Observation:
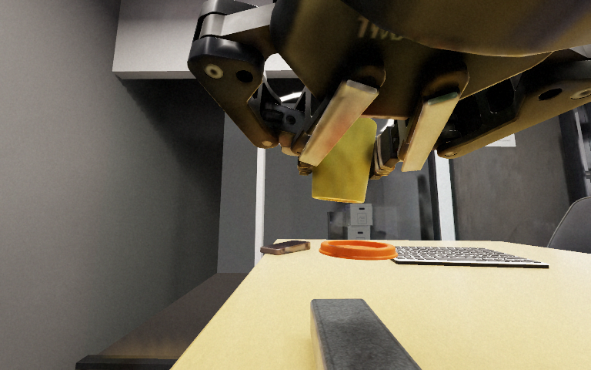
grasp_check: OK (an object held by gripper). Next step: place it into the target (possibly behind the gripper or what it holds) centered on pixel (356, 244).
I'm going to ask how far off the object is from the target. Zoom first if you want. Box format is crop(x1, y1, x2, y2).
crop(250, 120, 410, 280)
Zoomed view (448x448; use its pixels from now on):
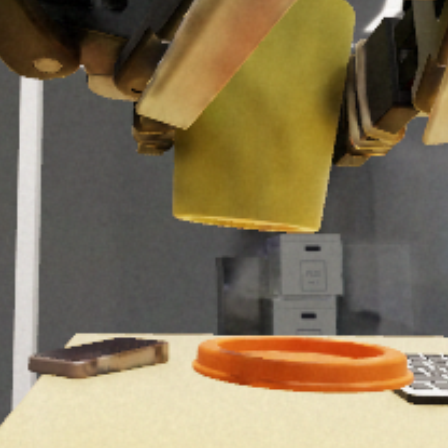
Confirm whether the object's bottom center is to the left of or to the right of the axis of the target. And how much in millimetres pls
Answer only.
12.5 mm left
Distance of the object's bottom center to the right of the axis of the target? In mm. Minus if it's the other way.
-12.5
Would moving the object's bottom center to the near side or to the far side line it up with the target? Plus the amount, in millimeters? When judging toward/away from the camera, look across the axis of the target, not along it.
Unclear from this view: somewhere between 7.0 mm to the near side and 10.0 mm to the far side. I'd look again from closer, or from another side.
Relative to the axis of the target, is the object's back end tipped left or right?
right
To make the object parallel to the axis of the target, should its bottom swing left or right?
right
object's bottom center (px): [244, 224]
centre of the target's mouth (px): [298, 347]
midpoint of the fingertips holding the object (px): [249, 128]
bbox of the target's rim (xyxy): [219, 337, 383, 359]
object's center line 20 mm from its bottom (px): [251, 145]
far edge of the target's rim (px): [295, 338]
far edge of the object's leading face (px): [246, 228]
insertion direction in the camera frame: [-0.01, 0.99, -0.12]
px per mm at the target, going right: 4.2
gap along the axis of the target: 30.0 mm
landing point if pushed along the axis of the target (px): [246, 347]
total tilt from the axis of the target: 6.1°
